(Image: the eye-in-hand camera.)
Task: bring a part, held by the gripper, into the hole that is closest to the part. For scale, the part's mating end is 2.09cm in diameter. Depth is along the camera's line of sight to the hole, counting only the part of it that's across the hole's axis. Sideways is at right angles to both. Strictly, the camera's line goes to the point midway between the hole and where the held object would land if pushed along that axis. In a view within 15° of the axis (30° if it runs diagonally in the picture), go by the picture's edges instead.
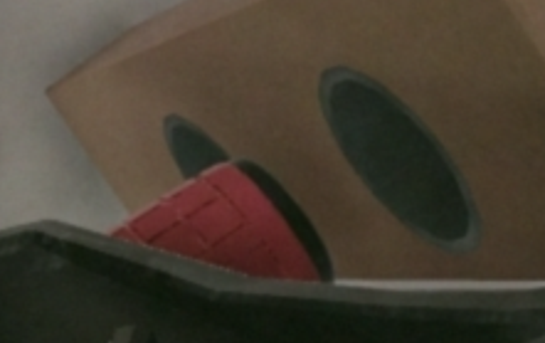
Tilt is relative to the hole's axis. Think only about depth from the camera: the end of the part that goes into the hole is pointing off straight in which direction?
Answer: Toward the camera
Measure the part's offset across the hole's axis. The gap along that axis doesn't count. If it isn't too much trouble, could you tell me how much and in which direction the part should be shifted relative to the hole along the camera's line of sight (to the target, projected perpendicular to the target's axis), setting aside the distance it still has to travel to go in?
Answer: 2.7 mm toward the camera
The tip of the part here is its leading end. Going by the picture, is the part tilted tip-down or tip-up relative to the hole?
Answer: tip-down
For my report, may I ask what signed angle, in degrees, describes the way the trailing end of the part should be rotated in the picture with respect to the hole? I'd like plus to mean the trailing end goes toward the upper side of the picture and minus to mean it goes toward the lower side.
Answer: -2°
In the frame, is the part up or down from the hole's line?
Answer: It's up from the line in the frame.
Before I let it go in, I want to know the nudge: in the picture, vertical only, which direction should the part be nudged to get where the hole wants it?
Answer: Down
